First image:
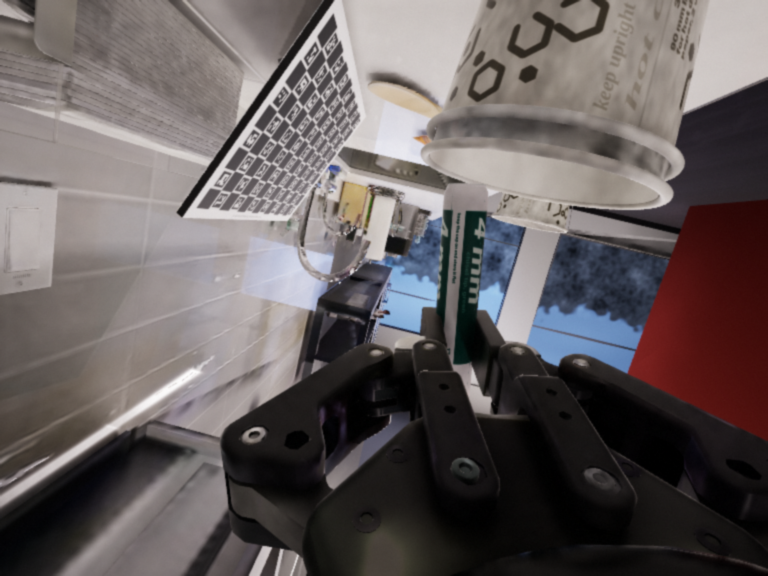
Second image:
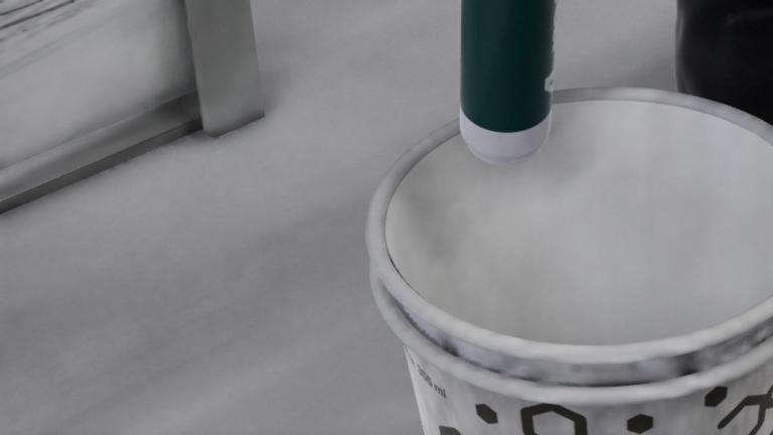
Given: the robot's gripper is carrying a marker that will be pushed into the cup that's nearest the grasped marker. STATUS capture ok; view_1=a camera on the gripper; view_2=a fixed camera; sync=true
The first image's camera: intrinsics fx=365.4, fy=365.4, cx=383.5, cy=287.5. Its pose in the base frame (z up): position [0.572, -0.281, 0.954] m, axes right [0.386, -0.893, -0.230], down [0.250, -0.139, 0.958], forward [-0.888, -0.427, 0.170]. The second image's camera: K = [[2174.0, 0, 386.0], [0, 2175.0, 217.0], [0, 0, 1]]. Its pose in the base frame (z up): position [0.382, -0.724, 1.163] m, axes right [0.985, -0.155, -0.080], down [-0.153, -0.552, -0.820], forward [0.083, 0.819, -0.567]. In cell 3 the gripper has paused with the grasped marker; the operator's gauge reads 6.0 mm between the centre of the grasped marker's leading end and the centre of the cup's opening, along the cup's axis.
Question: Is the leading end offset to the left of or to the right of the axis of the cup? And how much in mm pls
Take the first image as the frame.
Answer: 23.9 mm left
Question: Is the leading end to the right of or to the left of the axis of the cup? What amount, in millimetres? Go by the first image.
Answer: 23.9 mm left
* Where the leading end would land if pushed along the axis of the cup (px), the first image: [470, 169]
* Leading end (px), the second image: [504, 139]
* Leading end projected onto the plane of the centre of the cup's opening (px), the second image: [506, 165]
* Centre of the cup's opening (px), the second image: [596, 208]
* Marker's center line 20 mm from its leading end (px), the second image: [507, 63]
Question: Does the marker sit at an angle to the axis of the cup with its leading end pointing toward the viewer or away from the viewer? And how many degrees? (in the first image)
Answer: 5.9 degrees toward
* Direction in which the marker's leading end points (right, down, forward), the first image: [0.03, -0.97, -0.22]
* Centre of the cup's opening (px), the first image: [531, 181]
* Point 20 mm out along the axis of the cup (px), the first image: [516, 232]
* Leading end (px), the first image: [466, 184]
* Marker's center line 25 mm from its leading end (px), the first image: [461, 246]
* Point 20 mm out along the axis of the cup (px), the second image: [593, 120]
